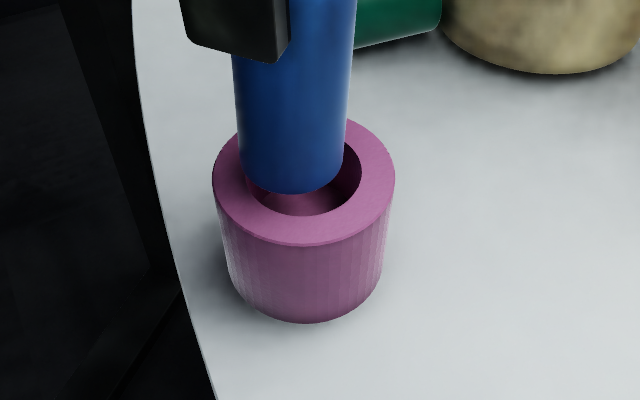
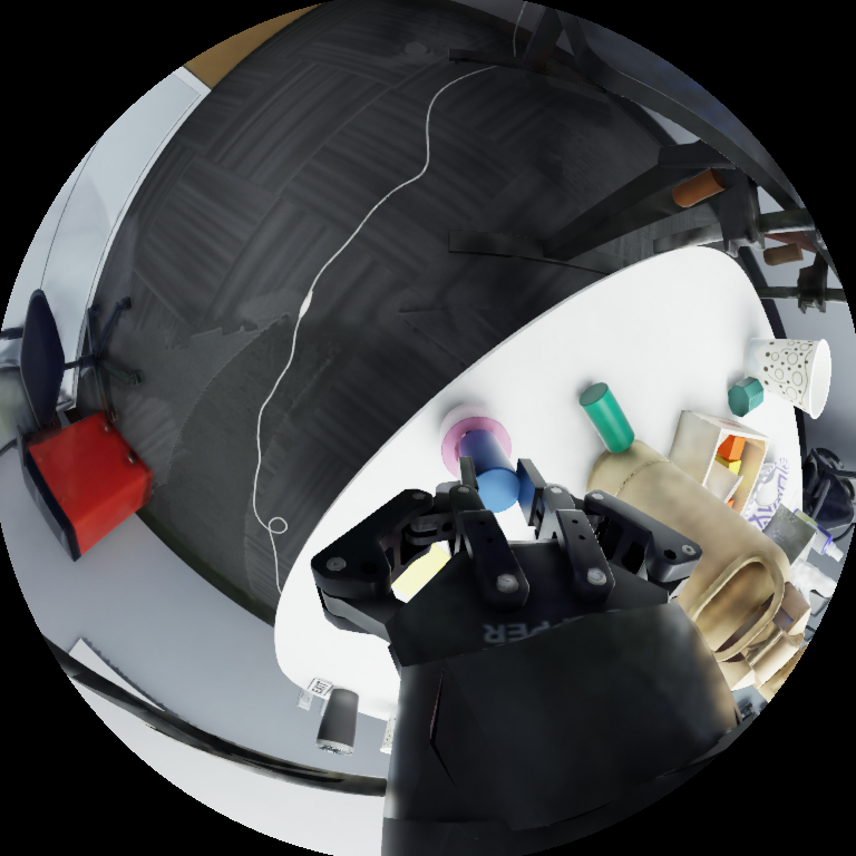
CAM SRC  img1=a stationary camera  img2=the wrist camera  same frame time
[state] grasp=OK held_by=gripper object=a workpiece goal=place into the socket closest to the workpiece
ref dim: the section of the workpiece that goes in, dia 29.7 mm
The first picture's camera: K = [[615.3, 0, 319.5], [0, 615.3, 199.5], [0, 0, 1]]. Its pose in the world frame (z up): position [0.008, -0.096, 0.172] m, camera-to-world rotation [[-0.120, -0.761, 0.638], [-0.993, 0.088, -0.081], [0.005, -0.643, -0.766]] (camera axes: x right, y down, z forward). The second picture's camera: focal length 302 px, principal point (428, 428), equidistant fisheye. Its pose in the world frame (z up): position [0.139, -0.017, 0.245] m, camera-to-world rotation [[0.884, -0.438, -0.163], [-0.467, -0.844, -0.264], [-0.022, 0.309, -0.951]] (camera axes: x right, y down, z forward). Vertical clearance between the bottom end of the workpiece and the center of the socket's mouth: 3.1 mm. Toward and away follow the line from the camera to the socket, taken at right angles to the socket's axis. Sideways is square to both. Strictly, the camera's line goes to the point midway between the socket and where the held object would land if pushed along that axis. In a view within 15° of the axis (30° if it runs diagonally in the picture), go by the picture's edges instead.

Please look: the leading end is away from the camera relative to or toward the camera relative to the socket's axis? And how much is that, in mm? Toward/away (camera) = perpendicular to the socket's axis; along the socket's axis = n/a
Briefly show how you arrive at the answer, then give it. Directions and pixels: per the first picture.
The first picture: leading end at (291, 157), socket at (303, 170)
The second picture: leading end at (478, 447), socket at (477, 451)
Let g be the gap along the axis, d the offset away from the first picture's camera, and s the offset to the right in the first picture
s ≈ -3.4 mm
In the first picture it looks 3.7 mm out along the axis: 0.68 g + 0.73 d + 0.01 s = 3.7
In the second picture it looks 2.0 mm across the axis (right is positive): 1.0 d + 0.05 s = 2.0
Solving: g = 3.2 mm, d = 2.2 mm
Answer: 2.2 mm away
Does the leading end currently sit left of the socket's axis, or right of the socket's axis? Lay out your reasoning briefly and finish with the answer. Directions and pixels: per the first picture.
Leading end at (291, 157), socket at (303, 170)
Gap along the axis ≈ 3.1 mm
Pushed straight in, it lands at (291, 165)
Its miss has a component of 11.7 px left
Scale that way ≈ 3.48 px/mm
Offset = 11.7 / 3.48 = 3.4 mm
Answer: Left
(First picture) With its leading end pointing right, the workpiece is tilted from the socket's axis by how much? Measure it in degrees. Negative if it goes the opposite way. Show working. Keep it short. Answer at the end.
Leading end at (291, 157)
30 mm back along its center line: (290, 73)
If it were straight, that would be at (287, 73)
The difference has a component of 3.1 px right
At about 4.04 px/mm, that's 3.1 / 4.04 = 0.8 mm
Its tail end leans asin(0.8 / 30) = 2° that way, so its leading end points left
Answer: -2
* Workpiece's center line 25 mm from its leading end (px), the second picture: (484, 462)
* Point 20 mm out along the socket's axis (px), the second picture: (480, 462)
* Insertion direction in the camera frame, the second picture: [0.02, -0.31, 0.95]
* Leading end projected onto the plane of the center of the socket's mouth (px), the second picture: (478, 446)
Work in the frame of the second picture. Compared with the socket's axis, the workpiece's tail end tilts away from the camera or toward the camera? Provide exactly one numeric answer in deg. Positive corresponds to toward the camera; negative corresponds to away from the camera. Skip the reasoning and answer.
-1
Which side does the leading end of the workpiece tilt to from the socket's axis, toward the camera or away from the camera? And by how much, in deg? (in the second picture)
1 deg toward
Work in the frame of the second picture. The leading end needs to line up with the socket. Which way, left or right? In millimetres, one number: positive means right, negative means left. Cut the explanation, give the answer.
-2.1
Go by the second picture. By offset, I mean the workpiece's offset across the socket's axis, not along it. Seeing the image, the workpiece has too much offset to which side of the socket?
The right
